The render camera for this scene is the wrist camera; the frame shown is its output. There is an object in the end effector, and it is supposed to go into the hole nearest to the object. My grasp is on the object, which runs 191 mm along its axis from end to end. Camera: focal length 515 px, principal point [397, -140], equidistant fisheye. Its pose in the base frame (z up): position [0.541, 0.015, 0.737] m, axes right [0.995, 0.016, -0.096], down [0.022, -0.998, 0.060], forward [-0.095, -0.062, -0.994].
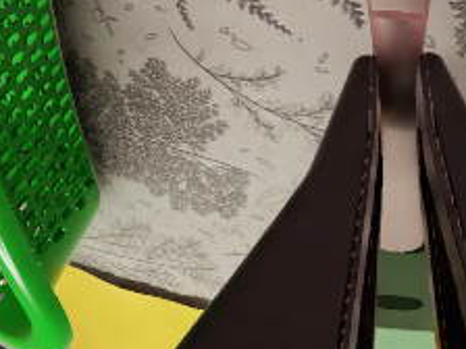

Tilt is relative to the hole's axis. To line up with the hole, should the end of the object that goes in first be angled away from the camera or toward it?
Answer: toward
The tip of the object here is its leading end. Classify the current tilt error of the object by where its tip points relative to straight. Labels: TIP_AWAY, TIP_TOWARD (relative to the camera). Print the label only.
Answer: TIP_AWAY
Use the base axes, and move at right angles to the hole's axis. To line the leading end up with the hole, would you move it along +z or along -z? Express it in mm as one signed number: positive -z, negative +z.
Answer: -5.0
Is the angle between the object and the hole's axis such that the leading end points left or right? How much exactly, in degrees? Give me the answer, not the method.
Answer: 0 degrees
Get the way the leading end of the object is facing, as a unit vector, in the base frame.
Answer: [-0.02, -0.95, -0.30]
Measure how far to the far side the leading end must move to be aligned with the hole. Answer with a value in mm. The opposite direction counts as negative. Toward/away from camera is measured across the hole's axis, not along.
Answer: -5.0
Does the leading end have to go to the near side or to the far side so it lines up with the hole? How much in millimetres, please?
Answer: 5.0 mm to the near side
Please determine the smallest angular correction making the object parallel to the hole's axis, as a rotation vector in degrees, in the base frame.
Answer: [-17, 0, 1]
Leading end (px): [395, 250]
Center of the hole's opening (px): [394, 302]
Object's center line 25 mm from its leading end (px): [396, 212]
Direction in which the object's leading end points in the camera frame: [-0.01, 0.93, 0.36]
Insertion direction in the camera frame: [-0.02, 1.00, 0.06]
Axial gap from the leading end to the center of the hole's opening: 22.4 mm
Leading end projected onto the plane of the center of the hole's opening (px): [394, 291]
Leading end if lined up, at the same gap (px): [395, 261]
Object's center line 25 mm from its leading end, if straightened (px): [397, 192]
